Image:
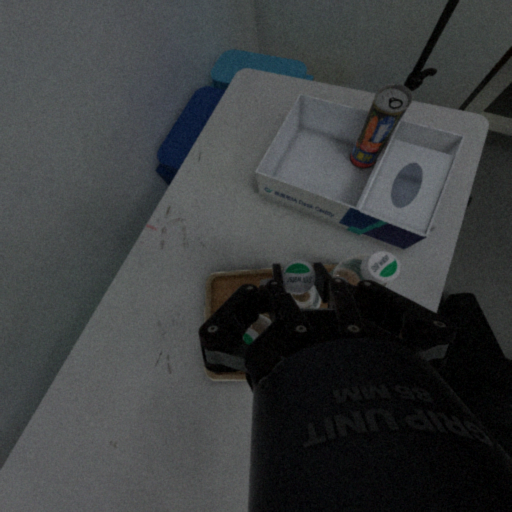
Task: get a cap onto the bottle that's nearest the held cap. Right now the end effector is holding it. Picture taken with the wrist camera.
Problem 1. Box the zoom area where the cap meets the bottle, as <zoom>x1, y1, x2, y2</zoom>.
<zoom>260, 240, 360, 340</zoom>
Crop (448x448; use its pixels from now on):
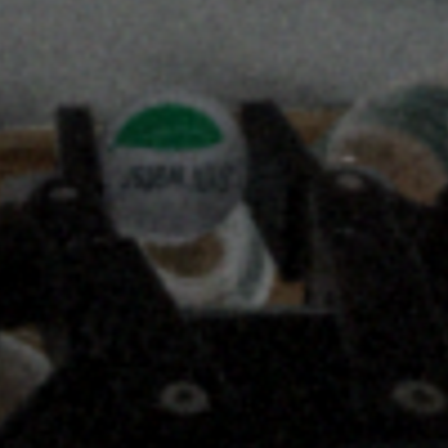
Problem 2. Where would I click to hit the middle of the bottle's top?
(188, 229)
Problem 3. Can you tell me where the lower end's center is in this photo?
(163, 169)
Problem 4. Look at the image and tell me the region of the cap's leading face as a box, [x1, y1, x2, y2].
[89, 97, 238, 244]
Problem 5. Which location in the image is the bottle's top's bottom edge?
(191, 287)
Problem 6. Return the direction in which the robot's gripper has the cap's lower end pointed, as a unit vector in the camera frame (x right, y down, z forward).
[0.06, 0.23, 0.97]
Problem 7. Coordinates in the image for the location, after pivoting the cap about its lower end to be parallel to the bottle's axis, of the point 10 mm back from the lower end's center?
(165, 162)
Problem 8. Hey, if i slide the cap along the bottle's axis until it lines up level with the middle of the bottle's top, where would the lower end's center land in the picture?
(161, 177)
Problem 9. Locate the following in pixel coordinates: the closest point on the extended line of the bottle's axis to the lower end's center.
(192, 224)
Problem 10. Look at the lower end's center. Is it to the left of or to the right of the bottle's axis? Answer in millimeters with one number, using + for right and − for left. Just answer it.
-5.6
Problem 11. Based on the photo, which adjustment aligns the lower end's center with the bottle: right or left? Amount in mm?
5.6 mm right
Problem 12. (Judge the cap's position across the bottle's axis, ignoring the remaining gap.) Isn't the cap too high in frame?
Yes
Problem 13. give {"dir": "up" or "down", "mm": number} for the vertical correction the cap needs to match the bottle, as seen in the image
{"dir": "down", "mm": 12.1}
